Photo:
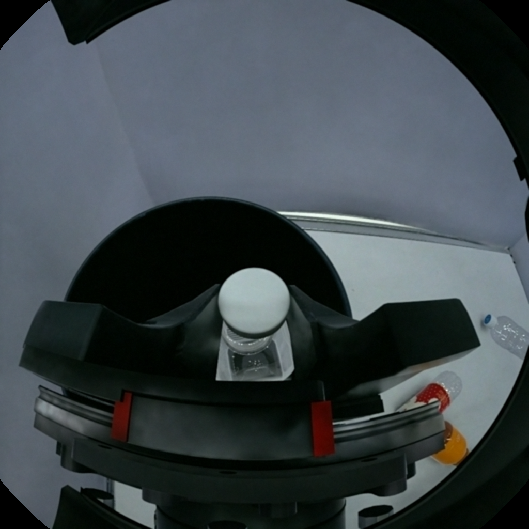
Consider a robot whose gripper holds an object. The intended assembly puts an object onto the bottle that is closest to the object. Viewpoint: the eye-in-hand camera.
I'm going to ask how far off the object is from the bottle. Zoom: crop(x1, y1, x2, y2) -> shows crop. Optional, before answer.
crop(200, 250, 330, 380)
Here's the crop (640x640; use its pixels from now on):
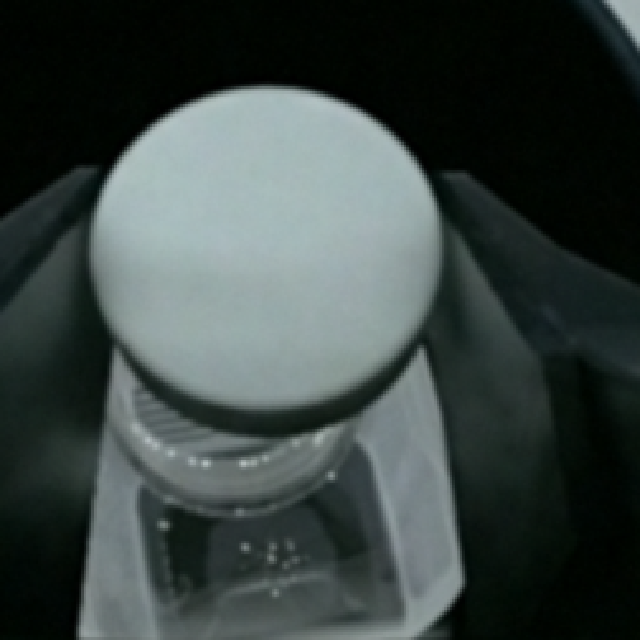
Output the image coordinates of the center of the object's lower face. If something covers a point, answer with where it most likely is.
(268, 278)
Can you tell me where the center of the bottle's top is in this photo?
(224, 349)
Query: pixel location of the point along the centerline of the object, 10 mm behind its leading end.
(266, 245)
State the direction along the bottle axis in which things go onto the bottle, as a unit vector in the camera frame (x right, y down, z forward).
[-0.01, 0.53, 0.85]
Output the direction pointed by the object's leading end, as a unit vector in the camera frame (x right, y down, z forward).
[-0.01, 0.53, 0.85]
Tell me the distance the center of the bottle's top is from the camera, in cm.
16.4 cm
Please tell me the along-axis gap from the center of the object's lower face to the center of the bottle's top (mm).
27.0 mm
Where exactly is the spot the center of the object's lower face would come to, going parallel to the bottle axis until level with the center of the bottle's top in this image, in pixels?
(274, 349)
